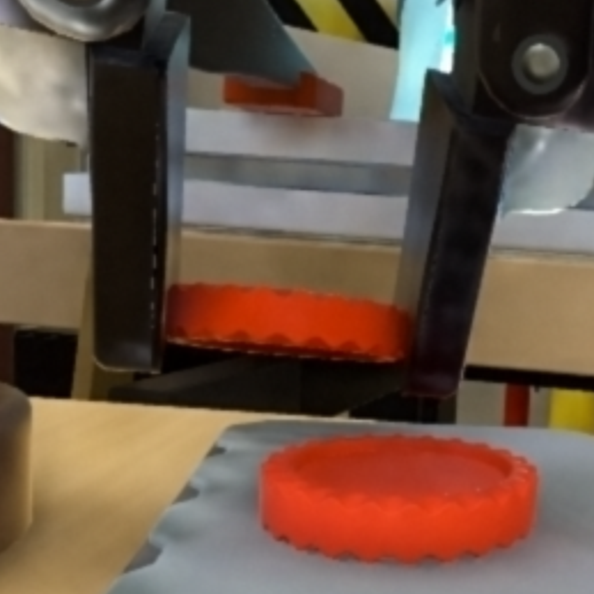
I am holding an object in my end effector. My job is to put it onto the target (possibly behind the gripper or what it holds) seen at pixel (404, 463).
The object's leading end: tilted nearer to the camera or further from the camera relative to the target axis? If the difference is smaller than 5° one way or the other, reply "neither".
Nearer
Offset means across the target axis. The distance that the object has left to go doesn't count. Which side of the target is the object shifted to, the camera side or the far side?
The far side, 16.2 mm.
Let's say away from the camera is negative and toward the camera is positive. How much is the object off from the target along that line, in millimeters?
-16.2 mm
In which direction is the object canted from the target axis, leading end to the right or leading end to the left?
Left
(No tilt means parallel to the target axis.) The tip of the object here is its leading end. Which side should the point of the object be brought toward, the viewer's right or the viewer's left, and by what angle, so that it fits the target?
The viewer's right, 2°
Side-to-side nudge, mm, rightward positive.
14.6 mm
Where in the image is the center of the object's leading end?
(287, 350)
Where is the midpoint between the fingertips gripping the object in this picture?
(286, 356)
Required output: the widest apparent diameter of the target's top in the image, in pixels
278
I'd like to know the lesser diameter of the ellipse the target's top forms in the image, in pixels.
70
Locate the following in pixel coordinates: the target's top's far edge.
(398, 432)
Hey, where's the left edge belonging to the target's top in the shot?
(260, 461)
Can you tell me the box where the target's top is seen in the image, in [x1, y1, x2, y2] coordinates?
[261, 432, 539, 503]
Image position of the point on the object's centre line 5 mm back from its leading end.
(291, 312)
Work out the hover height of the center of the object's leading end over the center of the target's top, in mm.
10.5
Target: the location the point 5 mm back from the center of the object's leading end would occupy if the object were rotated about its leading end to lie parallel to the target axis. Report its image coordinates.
(288, 312)
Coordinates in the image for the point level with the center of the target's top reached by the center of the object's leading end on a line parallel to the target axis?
(284, 429)
